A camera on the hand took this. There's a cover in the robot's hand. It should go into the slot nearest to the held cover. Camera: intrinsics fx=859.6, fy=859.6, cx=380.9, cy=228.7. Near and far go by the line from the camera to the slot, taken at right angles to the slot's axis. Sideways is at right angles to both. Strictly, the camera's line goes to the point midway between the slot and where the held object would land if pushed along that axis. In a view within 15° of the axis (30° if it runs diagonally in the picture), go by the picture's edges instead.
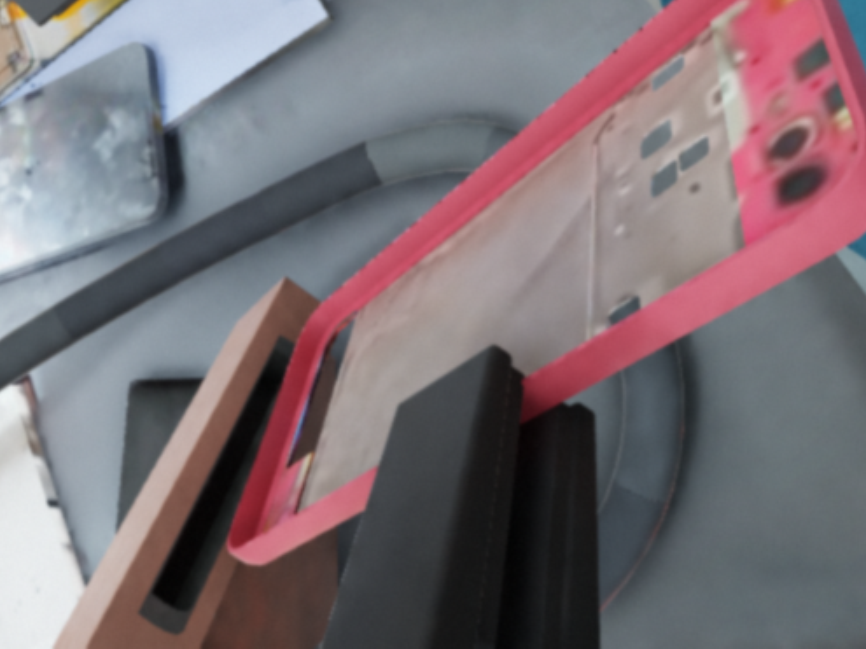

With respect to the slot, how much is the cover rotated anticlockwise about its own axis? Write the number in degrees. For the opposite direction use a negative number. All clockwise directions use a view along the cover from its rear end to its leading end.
+5

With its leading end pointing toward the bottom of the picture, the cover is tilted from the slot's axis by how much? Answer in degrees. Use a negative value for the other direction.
0

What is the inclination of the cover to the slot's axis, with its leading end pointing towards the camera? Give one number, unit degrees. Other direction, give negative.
+1

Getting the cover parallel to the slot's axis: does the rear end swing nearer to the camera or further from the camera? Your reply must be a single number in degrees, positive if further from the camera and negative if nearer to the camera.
-1

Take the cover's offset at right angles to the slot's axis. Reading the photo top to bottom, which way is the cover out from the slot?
Toward the top

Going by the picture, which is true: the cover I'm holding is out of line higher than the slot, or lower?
higher

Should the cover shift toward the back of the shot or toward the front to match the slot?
Toward the front

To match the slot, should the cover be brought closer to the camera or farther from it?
Closer
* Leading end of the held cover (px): (279, 431)
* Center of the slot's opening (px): (236, 465)
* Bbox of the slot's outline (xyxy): [150, 347, 302, 616]
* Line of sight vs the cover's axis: 37°
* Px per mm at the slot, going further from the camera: 3.4
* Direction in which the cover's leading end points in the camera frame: [-0.58, 0.52, 0.63]
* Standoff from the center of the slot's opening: 0.0167 m
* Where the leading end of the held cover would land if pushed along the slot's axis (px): (247, 454)
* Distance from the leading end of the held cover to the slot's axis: 0.0045 m
